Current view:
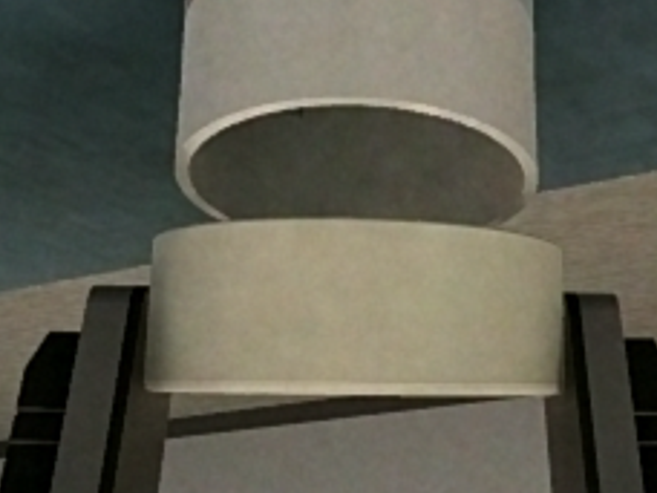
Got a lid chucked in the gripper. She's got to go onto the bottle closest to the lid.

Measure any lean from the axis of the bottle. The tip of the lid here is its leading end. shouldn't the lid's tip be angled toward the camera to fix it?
no
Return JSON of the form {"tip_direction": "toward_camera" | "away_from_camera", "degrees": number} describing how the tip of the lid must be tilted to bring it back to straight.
{"tip_direction": "away_from_camera", "degrees": 14}
